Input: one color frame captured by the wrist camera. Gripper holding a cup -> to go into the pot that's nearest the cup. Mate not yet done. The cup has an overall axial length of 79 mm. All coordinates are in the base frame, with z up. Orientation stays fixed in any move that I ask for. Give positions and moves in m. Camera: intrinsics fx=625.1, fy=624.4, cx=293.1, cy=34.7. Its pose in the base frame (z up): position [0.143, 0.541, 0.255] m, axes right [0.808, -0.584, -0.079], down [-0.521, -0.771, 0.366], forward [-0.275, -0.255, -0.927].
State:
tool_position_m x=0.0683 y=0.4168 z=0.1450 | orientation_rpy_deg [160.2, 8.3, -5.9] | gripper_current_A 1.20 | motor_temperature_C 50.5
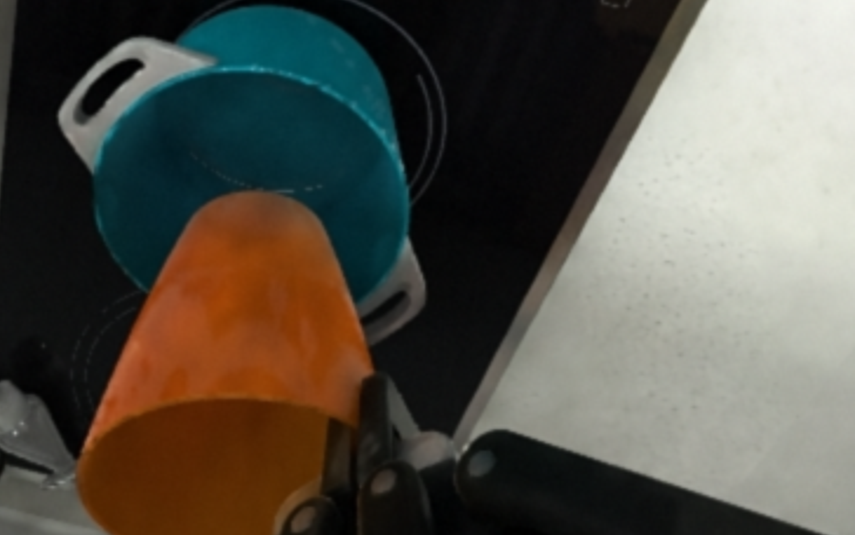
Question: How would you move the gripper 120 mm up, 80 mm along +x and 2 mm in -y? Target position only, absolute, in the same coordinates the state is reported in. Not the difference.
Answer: x=0.1483 y=0.4148 z=0.2650
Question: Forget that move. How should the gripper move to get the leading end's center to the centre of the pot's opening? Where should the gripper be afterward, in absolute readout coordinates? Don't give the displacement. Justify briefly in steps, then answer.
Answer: Now at x=0.0683 y=0.4168 z=0.1450
Move by x=0.0026 y=0.0094 z=-0.0057
x: 0.0683 + 0.0026 = 0.0709
y: 0.4168 + 0.0094 = 0.4262
z: 0.1450 - 0.0057 = 0.1393
So: x=0.0709 y=0.4262 z=0.1393
